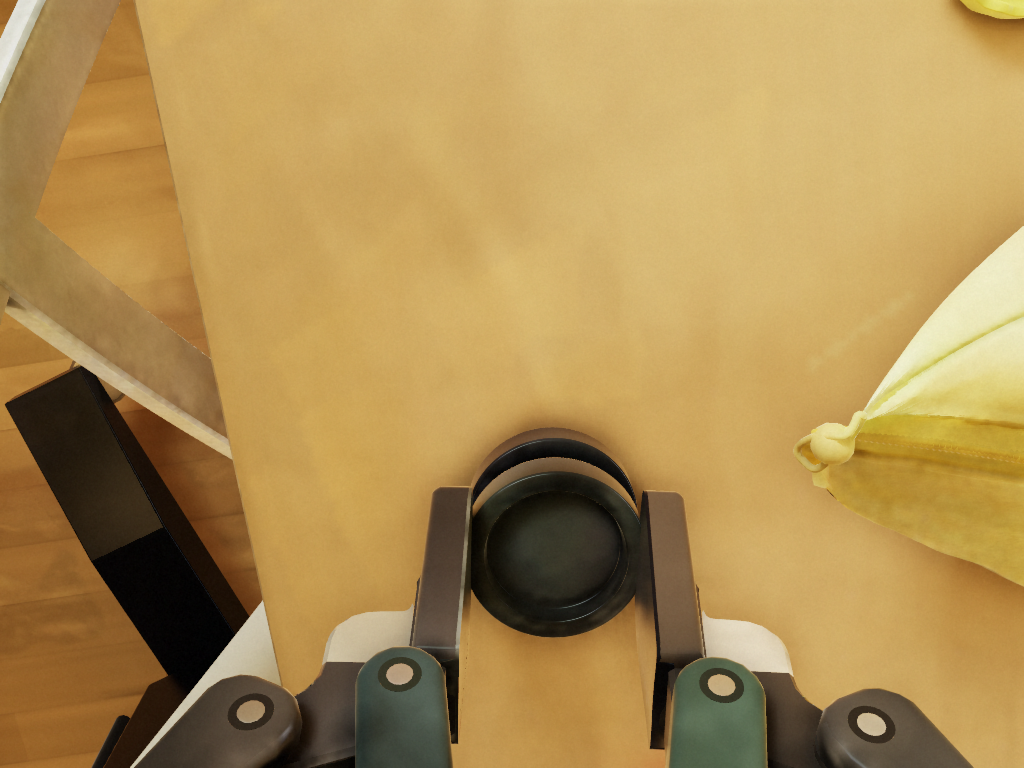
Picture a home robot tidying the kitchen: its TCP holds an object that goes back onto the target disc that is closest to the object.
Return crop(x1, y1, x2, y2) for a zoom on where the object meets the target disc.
crop(380, 390, 700, 710)
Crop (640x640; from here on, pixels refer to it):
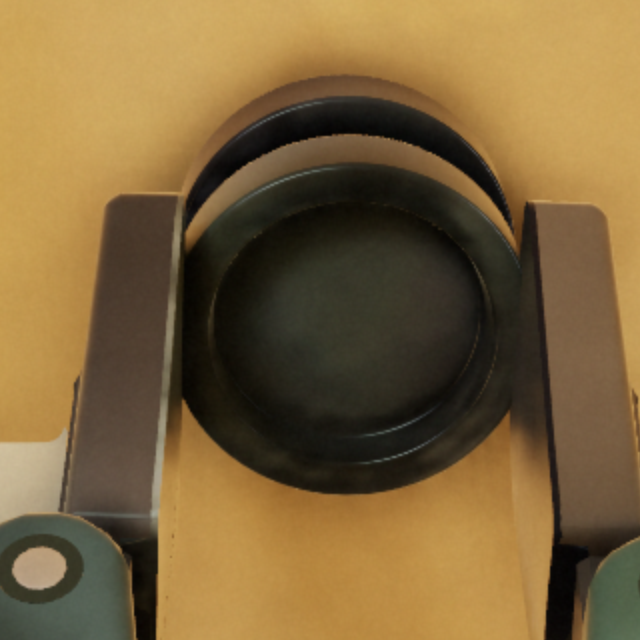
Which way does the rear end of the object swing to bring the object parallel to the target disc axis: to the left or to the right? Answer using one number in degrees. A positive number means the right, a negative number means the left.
1
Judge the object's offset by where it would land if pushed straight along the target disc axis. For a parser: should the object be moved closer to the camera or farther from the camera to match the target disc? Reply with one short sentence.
It should be moved closer to the camera.
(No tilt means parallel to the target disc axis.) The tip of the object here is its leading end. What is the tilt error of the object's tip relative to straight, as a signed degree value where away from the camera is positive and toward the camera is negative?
-2°
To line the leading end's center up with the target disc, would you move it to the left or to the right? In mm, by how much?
Right, 0.4 mm
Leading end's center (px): (346, 297)
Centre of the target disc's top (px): (345, 261)
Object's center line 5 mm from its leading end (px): (349, 323)
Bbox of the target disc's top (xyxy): [174, 99, 515, 417]
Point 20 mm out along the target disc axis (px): (360, 355)
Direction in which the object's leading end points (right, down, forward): [-0.01, -0.30, 0.95]
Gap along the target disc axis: 6.4 mm
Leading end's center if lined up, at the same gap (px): (350, 289)
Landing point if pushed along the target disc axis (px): (342, 269)
